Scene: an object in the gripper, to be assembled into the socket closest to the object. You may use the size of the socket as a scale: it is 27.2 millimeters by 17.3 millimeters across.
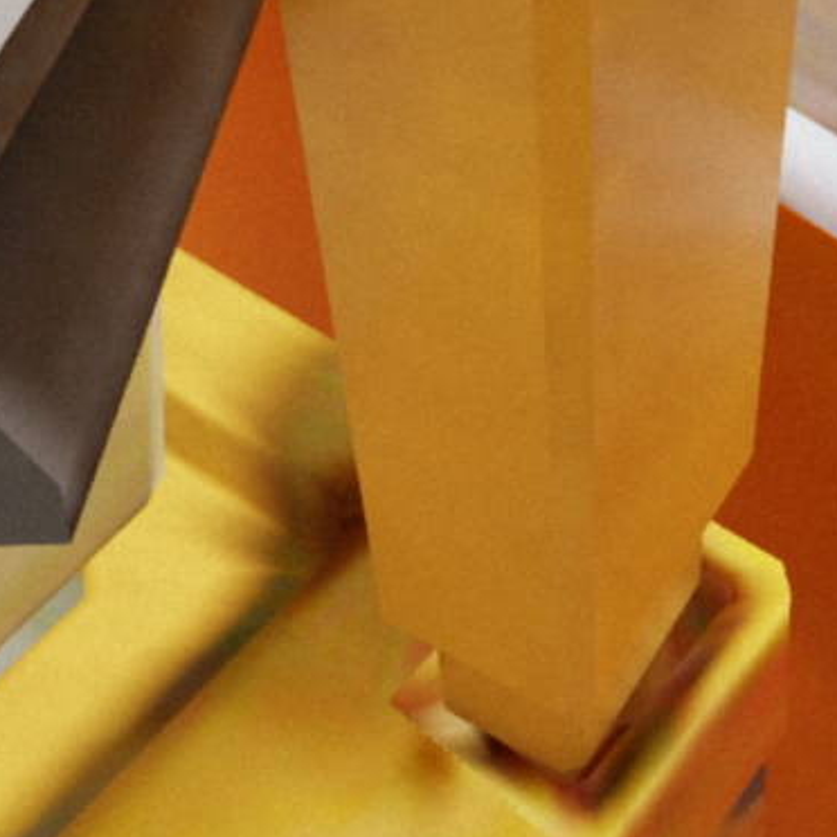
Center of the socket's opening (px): [592, 640]
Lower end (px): [573, 633]
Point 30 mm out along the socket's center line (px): [570, 455]
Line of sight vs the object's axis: 31 degrees
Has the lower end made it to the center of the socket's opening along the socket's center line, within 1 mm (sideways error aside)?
Yes
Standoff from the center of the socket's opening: 1.0 mm
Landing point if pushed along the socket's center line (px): [574, 638]
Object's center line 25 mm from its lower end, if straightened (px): [553, 481]
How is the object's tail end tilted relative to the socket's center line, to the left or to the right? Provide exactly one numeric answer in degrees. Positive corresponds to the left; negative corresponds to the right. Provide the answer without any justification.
-3
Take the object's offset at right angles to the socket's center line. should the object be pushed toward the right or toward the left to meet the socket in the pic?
toward the right
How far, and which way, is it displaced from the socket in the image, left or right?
1.7 mm left
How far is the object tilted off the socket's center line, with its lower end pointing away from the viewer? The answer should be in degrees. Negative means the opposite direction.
1
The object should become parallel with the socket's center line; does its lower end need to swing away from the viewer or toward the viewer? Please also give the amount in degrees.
1 degree toward
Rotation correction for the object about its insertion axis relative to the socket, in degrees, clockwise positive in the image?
+7
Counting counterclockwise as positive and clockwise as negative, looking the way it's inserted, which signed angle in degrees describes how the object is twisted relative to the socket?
7°
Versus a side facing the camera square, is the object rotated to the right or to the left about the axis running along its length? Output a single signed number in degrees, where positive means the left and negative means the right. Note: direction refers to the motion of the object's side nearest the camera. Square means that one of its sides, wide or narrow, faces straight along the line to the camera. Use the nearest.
32
